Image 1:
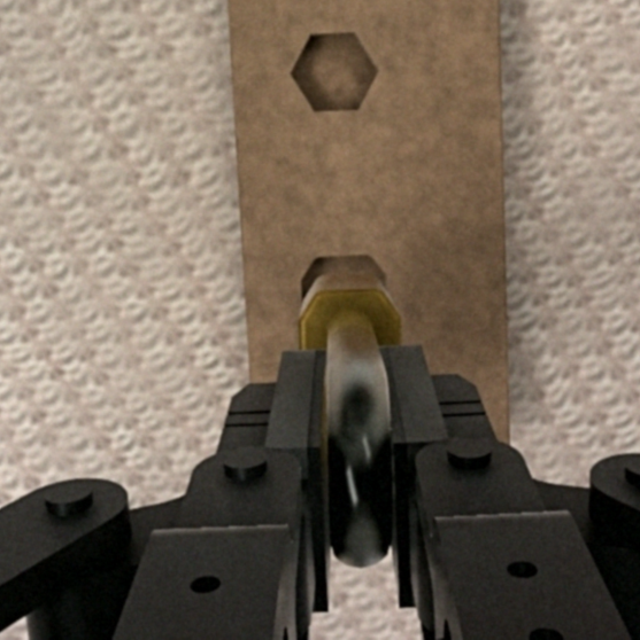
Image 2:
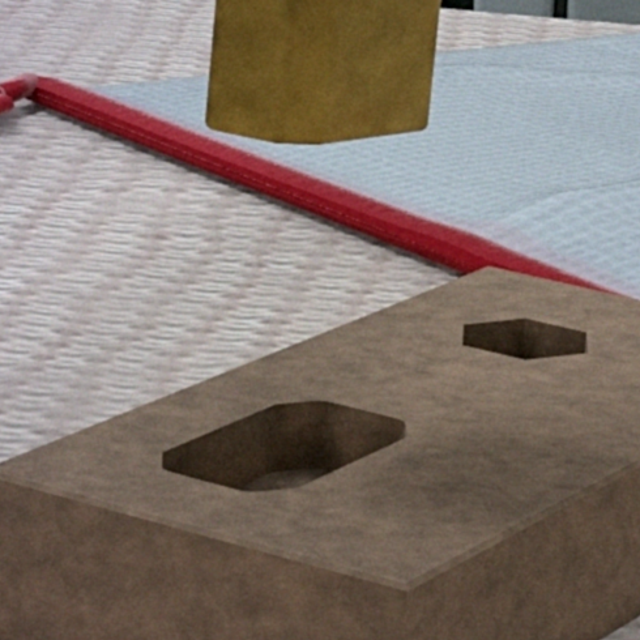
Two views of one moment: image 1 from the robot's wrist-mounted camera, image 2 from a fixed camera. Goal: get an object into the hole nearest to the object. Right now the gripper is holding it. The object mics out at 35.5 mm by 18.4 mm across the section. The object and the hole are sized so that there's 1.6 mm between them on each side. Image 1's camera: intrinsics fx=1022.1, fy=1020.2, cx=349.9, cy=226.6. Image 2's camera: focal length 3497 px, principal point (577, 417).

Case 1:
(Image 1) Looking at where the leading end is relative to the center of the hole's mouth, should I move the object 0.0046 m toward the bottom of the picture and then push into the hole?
Not yet. Tilt the object's back end 5 degrees toward the bottom of the picture, pivoting on its leading end. Then make that move, and slide it straight in.

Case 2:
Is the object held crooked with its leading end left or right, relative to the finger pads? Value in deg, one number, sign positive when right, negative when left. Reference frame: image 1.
-1
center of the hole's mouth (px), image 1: (346, 331)
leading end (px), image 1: (348, 359)
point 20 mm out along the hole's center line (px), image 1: (348, 352)
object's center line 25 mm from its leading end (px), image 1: (350, 382)
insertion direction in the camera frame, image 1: [-0.03, -0.14, 0.99]
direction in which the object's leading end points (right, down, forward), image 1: [-0.02, -0.04, 1.00]
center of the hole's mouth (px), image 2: (286, 444)
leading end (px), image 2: (318, 127)
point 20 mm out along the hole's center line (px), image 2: (293, 302)
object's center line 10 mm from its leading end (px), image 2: (325, 52)
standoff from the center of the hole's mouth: 0.0429 m
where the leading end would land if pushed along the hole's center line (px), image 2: (303, 435)
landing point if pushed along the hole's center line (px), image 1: (343, 313)
